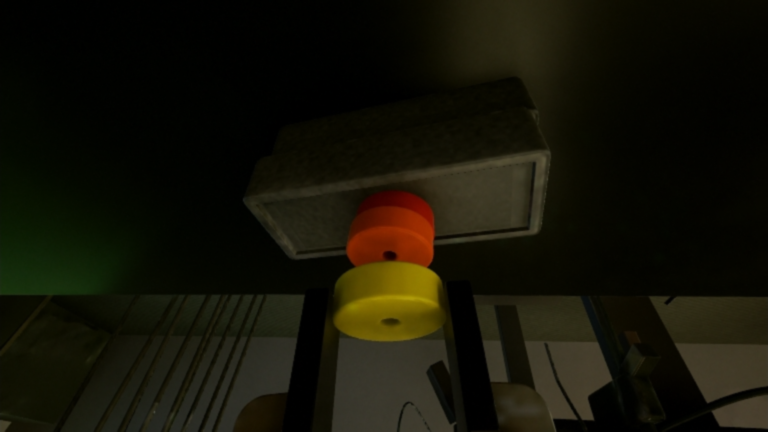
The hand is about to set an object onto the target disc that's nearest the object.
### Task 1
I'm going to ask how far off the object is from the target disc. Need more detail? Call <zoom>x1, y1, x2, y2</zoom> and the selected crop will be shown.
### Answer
<zoom>310, 120, 520, 330</zoom>
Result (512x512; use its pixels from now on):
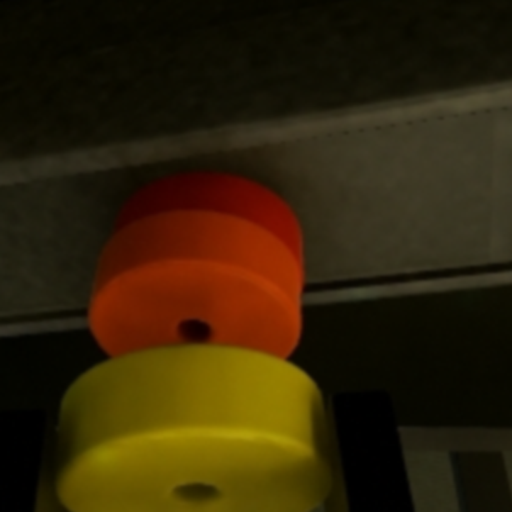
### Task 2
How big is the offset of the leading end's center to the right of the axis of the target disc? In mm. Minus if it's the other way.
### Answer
0.3
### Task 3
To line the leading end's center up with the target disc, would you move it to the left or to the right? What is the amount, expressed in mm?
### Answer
0.3 mm left
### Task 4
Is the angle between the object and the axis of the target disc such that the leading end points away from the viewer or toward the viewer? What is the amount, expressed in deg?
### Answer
2.4° toward
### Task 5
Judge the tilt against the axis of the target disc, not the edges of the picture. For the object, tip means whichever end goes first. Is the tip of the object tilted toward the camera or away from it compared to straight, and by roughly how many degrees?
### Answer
Toward the camera, 2.4°
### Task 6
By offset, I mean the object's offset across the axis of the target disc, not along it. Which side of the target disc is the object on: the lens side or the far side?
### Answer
the lens side
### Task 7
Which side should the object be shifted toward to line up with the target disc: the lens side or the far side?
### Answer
the far side
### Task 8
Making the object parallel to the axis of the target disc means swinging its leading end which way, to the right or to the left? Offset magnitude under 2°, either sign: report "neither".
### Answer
Right
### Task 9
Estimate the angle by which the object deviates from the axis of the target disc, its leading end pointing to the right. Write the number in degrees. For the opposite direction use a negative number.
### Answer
-4.8
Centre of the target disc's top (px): (193, 333)
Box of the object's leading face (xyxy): [61, 338, 321, 462]
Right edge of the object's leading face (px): (320, 407)
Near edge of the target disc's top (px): (198, 264)
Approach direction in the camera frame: [0.06, -0.74, 0.67]
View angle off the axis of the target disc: 54.9°
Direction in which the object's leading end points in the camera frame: [-0.02, -0.77, 0.64]
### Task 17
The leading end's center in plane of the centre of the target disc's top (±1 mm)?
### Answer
No
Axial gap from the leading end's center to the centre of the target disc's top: 19.8 mm
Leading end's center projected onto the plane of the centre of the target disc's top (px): (198, 289)
